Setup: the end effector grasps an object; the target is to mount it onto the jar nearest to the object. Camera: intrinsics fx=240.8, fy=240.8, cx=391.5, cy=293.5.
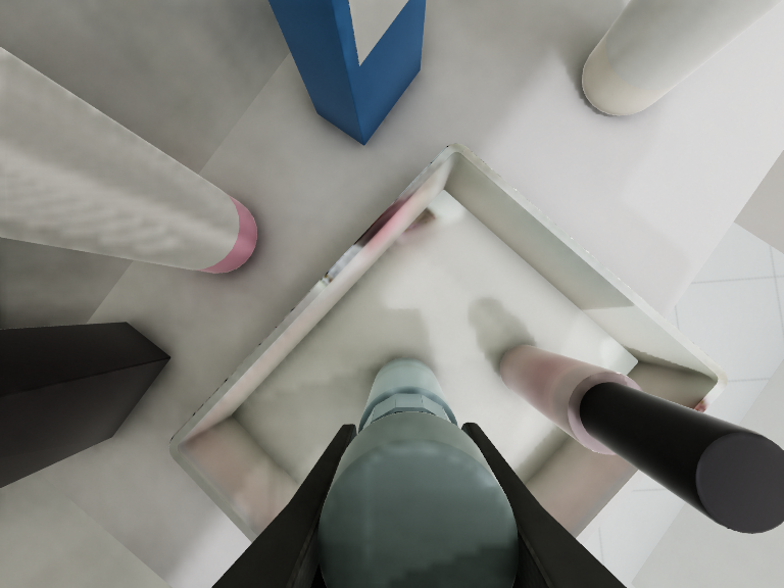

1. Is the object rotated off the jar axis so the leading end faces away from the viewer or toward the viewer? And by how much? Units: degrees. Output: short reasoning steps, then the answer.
If it were straight, the object would be seen about 36° from end-on
It's seen about 36° from end-on
Its tail end leans 36 - 36 = 0°
Final answer: 0 degrees
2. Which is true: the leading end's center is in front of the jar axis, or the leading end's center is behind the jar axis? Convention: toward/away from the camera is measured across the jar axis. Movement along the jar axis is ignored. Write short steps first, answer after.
Leading end at [412, 489], jar at [409, 461]
Gap along the axis ≈ 15.3 mm
Pushed straight on, it lands at [410, 454]
Its miss has a component of 7.4 px toward the viewer
Scale that way ≈ 3.11 px/mm
Offset = 7.4 / 3.11 = 2.4 mm
Final answer: in front
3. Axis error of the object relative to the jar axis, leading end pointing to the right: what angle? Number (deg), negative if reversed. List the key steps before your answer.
Leading end at [412, 489]
10 mm back along its center line: [415, 522]
If it were straight, that would be at [414, 522]
The difference has a component of 0.4 px to the right
At about 4.39 px/mm, that's 0.4 / 4.39 = 0.1 mm
Its tail end leans asin(0.1 / 10) = 1° that way, so its leading end points to the left
Final answer: -1
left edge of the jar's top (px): [356, 463]
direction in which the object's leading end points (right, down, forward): [0.03, 0.05, 1.00]
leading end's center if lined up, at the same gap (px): [412, 498]
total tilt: 1 degree
